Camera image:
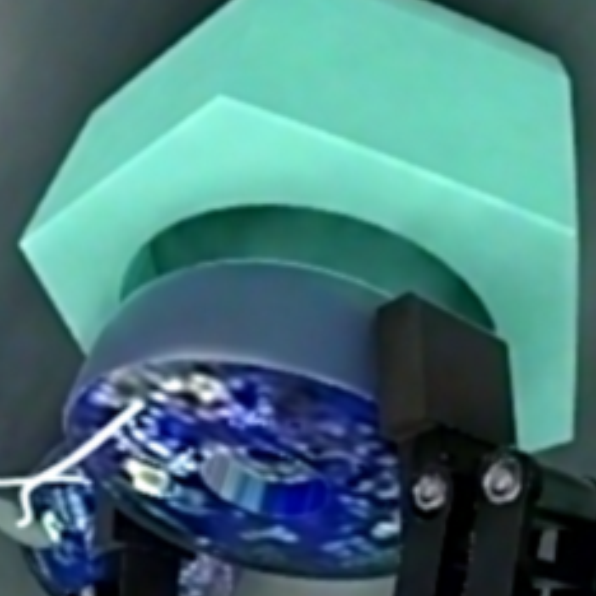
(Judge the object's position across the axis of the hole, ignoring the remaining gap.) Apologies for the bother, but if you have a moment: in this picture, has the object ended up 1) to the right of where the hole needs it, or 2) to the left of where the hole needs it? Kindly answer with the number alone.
2
